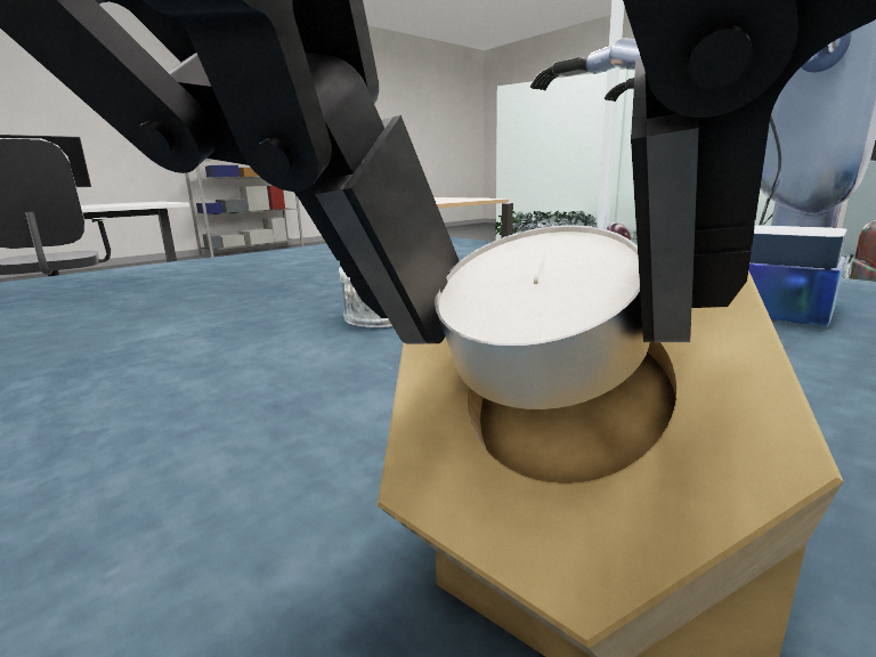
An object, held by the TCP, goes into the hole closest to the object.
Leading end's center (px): (547, 339)
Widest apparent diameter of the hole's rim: 210 px
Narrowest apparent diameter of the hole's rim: 176 px
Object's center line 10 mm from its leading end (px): (538, 299)
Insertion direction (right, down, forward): [0.37, 0.61, 0.71]
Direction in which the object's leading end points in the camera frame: [0.29, 0.77, 0.57]
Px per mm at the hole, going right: 5.1
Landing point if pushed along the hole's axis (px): (553, 357)
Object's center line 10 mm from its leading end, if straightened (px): (536, 307)
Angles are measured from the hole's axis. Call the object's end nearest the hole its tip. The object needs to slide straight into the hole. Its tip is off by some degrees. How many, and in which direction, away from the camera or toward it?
12 degrees, toward the camera.
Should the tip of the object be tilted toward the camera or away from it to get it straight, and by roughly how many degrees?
Away from the camera, 12°
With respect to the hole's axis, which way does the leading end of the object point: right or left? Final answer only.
Left
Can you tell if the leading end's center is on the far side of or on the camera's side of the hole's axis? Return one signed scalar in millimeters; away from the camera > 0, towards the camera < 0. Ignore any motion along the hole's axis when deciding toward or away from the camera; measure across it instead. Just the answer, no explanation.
7.0
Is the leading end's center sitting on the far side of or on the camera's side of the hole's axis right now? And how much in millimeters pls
7.0 mm to the far side
